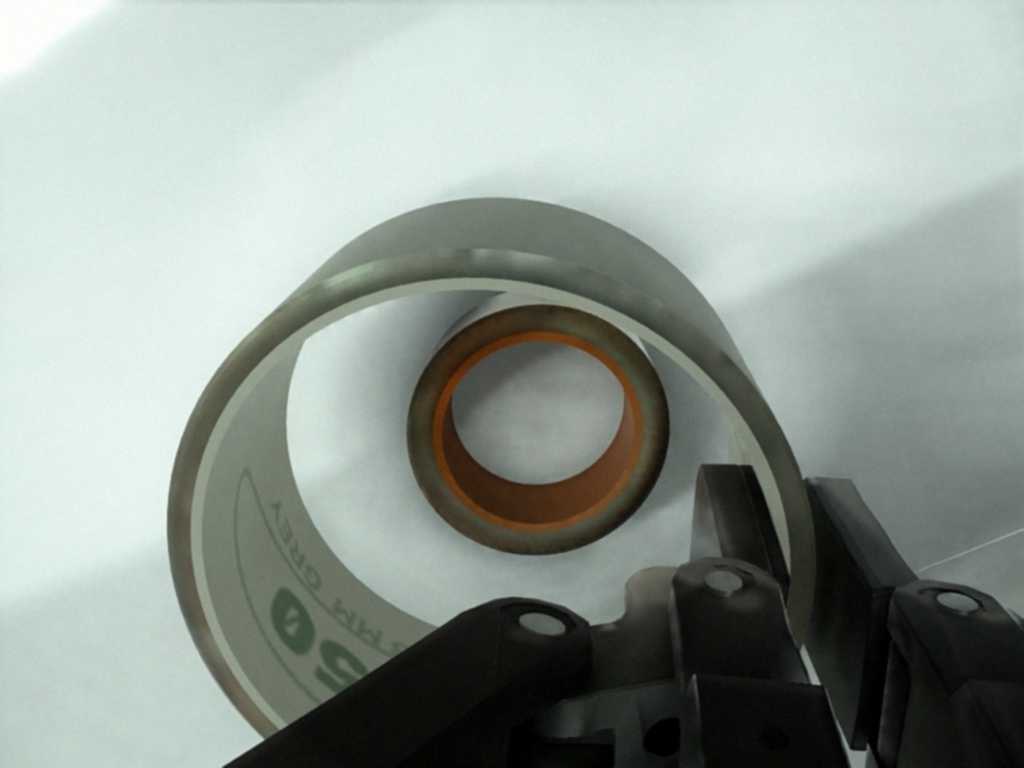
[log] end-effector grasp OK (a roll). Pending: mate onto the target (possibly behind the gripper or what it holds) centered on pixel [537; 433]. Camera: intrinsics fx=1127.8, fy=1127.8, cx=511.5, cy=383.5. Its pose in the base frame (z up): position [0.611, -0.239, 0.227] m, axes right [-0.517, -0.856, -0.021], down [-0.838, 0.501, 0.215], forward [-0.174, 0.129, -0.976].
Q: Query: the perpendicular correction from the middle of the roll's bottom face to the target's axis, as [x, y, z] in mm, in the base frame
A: [-3.0, -4.5, 0.0]
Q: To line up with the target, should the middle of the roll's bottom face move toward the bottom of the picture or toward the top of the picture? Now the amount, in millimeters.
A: Down, 0.3 mm
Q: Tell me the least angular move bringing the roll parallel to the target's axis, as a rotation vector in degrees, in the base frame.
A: [4, 3, 0]
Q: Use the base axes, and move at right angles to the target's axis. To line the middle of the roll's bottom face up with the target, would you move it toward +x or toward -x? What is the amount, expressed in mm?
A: -x, 3.0 mm
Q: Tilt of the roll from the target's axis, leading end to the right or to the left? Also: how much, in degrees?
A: Right, 1 degree
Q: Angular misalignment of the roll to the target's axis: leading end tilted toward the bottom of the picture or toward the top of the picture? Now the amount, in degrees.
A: Up, 5 degrees
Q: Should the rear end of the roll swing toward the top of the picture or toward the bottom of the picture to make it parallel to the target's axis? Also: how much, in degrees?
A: Up, 5 degrees
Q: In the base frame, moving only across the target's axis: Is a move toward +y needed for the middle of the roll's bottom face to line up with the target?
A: No
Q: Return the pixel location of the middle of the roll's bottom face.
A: [506, 445]
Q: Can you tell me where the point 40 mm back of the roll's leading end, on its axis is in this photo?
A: [491, 545]
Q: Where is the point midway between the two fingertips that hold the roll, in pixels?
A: [767, 532]
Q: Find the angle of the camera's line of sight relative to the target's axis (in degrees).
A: 15 degrees
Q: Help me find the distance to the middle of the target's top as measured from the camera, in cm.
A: 20.5 cm
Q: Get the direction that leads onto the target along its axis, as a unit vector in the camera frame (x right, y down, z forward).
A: [0.02, -0.22, 0.98]
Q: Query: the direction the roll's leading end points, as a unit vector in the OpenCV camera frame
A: [0.05, -0.29, 0.95]
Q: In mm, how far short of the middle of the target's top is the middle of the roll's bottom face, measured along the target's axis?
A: Hard to tell from nearly end-on: roughly 1 to 22 mm. A side view would help.
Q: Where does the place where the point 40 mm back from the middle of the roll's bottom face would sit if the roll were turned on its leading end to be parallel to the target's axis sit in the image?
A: [498, 523]
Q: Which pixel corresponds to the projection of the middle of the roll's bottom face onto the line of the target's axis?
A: [537, 447]
